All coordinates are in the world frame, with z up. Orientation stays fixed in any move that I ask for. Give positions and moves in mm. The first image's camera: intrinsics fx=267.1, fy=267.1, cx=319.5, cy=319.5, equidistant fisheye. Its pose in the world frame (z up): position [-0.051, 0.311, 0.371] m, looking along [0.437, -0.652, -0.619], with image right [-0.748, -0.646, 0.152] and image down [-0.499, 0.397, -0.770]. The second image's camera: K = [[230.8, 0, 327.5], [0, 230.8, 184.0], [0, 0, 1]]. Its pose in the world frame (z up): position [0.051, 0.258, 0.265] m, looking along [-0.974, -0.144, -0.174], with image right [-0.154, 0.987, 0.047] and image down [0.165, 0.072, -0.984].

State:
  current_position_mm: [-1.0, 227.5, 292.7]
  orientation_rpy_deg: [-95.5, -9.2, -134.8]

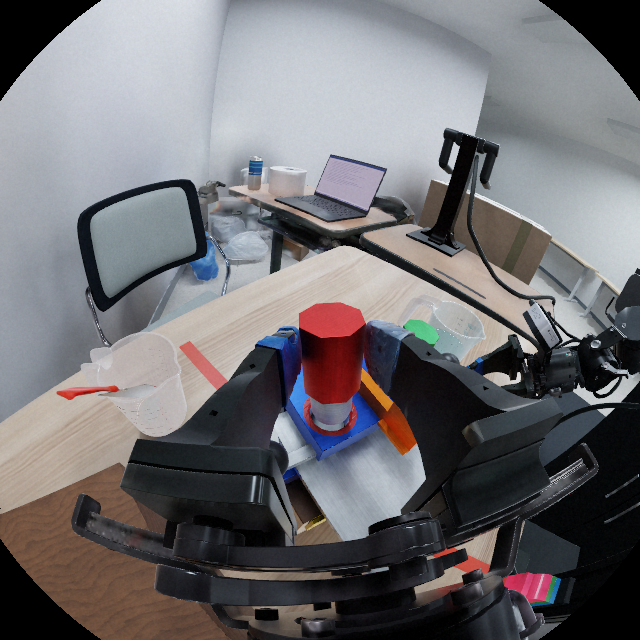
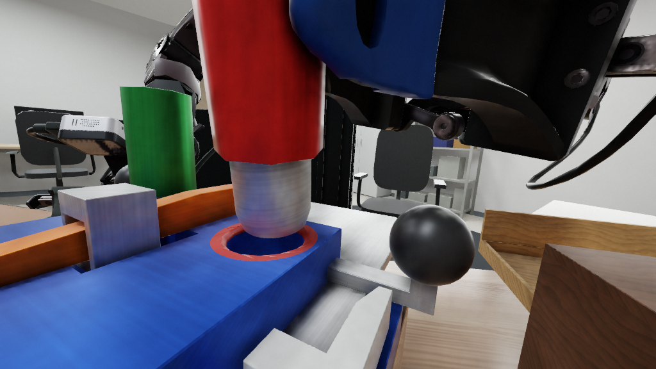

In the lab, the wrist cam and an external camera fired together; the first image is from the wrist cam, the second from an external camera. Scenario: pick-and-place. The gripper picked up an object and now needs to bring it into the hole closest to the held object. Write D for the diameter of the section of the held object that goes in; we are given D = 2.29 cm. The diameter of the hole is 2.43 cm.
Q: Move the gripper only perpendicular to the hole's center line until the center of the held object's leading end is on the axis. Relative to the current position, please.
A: [1.3, -2.3, 0.0]
